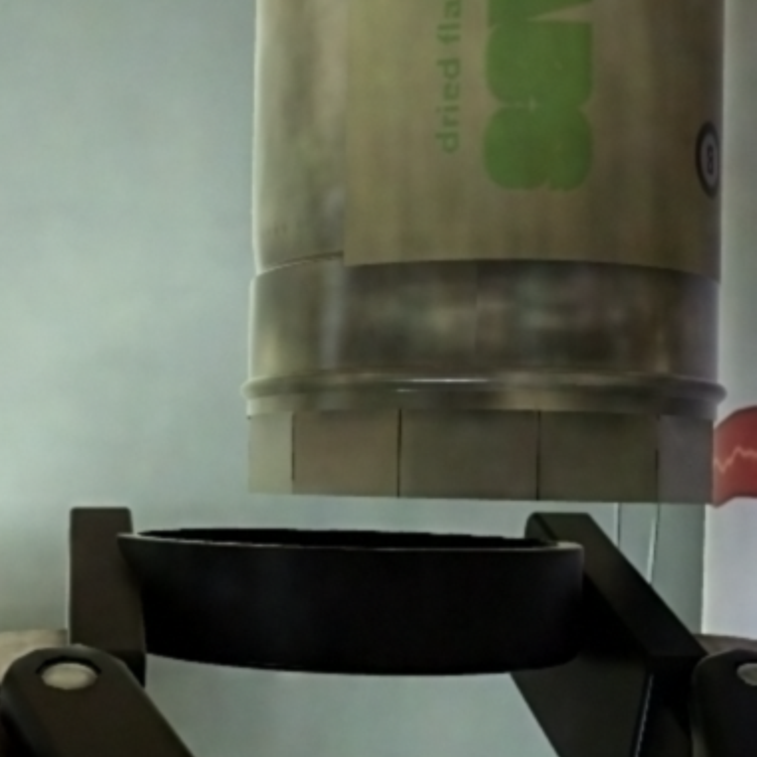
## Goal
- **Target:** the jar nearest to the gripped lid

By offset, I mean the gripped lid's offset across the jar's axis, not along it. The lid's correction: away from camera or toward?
Toward the camera.
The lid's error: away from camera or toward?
Away from the camera.
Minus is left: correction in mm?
13 mm
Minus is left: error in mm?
-13 mm
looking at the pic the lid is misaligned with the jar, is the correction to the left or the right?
to the right
